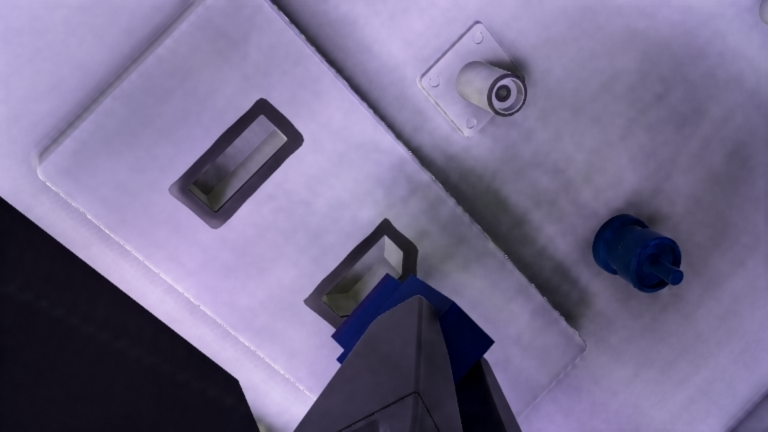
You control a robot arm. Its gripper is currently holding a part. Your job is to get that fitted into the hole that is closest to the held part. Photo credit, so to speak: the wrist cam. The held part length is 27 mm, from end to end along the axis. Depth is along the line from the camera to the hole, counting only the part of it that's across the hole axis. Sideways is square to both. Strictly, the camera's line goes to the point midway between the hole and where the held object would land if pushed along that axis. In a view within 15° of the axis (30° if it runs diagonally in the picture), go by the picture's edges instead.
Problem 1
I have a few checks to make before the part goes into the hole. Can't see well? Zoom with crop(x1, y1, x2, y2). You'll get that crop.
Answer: crop(240, 210, 460, 430)
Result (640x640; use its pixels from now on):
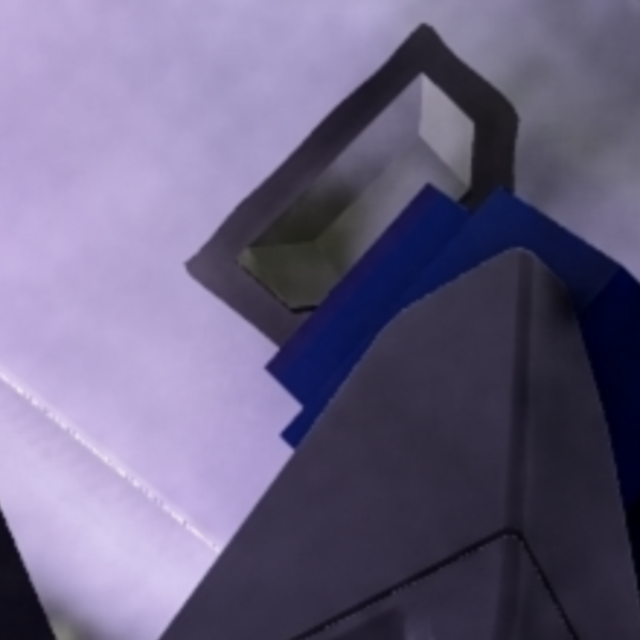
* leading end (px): [383, 308]
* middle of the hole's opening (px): [374, 206]
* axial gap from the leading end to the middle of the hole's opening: 8.5 mm
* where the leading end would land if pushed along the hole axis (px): [344, 258]
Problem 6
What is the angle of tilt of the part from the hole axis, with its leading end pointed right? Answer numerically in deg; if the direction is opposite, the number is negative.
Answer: -7
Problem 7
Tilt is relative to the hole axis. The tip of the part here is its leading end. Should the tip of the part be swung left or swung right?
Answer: It should be swung right.
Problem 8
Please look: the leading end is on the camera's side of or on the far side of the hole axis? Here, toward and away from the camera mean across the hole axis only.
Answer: far side
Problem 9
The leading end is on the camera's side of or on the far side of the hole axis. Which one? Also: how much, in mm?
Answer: 1.8 mm to the far side
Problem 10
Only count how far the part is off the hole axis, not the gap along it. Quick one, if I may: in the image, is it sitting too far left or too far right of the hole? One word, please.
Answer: left
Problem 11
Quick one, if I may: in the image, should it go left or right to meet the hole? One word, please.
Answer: right
